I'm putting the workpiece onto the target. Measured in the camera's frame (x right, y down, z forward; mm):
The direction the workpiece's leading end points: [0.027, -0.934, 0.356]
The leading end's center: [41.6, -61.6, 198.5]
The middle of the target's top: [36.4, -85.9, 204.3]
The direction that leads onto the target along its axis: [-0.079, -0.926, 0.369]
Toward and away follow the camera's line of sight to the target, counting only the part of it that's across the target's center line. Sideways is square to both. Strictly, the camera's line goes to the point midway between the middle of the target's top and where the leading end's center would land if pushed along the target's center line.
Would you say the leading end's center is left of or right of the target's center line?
right
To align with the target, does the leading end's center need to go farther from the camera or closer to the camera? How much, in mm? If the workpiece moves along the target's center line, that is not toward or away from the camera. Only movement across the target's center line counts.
4 mm closer
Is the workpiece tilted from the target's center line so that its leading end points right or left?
right
